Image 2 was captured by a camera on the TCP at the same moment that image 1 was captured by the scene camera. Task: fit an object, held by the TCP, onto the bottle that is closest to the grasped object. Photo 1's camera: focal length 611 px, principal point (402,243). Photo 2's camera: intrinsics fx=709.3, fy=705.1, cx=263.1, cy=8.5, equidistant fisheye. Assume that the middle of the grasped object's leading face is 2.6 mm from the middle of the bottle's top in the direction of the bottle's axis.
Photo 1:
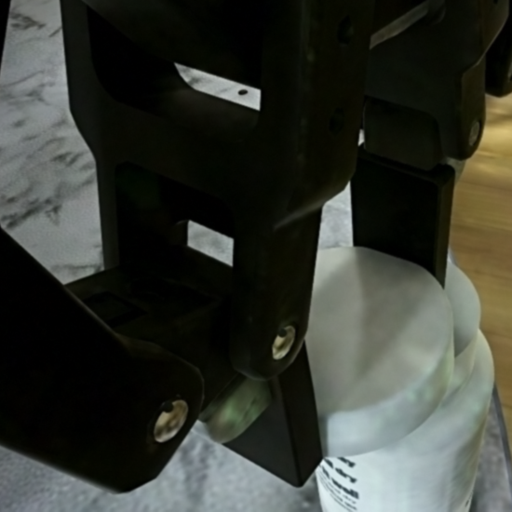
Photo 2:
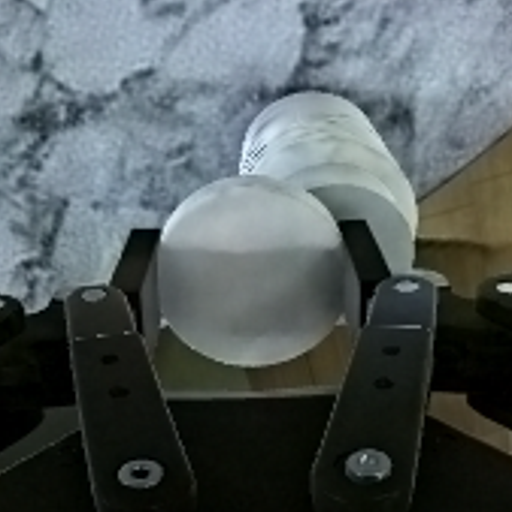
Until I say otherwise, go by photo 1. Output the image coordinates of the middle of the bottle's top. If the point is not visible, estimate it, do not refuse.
(396,304)
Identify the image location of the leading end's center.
(345,359)
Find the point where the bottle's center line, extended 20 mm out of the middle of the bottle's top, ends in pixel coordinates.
(397,243)
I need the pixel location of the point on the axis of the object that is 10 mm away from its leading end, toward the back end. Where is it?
(339,328)
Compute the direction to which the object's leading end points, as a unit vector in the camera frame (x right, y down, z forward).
[0.06, 0.76, 0.64]
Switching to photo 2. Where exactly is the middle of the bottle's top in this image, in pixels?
(335,258)
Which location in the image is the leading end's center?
(251,263)
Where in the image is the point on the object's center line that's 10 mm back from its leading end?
(251,278)
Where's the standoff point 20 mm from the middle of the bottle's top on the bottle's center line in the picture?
(344,293)
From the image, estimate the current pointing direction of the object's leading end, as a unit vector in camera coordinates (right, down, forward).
[-0.01, 0.01, 1.00]
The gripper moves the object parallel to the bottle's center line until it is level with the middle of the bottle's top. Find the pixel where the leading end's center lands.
(251,259)
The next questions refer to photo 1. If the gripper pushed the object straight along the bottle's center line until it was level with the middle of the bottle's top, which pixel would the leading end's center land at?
(345,367)
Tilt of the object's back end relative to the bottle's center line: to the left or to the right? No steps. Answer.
left
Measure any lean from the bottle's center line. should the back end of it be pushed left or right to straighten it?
right
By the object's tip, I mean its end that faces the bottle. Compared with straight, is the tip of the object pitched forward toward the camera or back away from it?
The tip is pitched forward toward the camera.
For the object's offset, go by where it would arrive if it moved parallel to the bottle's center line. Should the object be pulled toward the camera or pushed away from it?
pushed
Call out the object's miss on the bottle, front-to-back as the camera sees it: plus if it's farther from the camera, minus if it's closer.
-17.5 mm
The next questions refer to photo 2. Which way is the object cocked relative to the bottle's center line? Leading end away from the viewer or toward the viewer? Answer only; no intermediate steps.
away
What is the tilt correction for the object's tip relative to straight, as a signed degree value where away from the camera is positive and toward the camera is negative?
-5°
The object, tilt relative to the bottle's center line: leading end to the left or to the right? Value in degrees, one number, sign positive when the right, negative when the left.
-1
